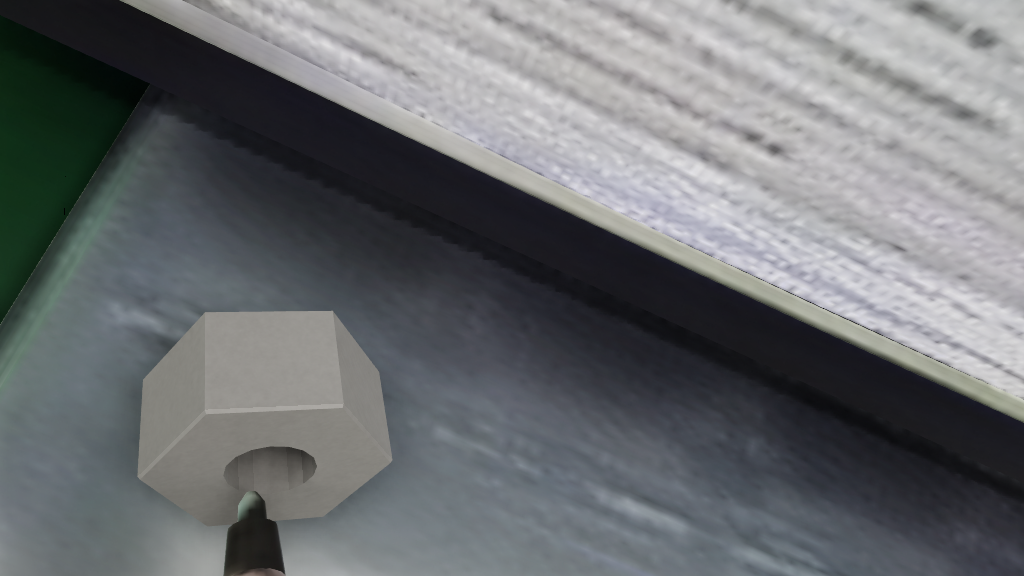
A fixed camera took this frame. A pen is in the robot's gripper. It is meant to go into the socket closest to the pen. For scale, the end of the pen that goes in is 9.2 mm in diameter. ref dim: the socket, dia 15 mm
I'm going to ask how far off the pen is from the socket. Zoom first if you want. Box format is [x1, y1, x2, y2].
[170, 376, 370, 576]
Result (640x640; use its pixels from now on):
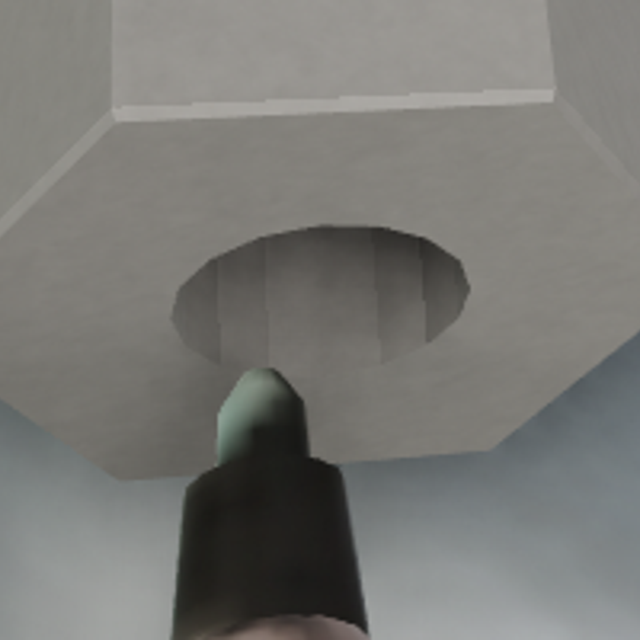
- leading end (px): (261, 377)
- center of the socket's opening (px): (322, 303)
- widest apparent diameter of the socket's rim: 296 px
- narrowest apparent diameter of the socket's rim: 147 px
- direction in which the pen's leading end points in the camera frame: [-0.21, -0.75, 0.63]
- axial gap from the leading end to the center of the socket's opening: 3.0 mm
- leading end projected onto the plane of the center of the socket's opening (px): (259, 326)
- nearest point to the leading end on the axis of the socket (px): (325, 353)
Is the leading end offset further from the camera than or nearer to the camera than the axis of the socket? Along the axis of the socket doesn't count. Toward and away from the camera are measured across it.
further
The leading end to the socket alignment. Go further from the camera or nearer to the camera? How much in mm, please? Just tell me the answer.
nearer, 1.7 mm
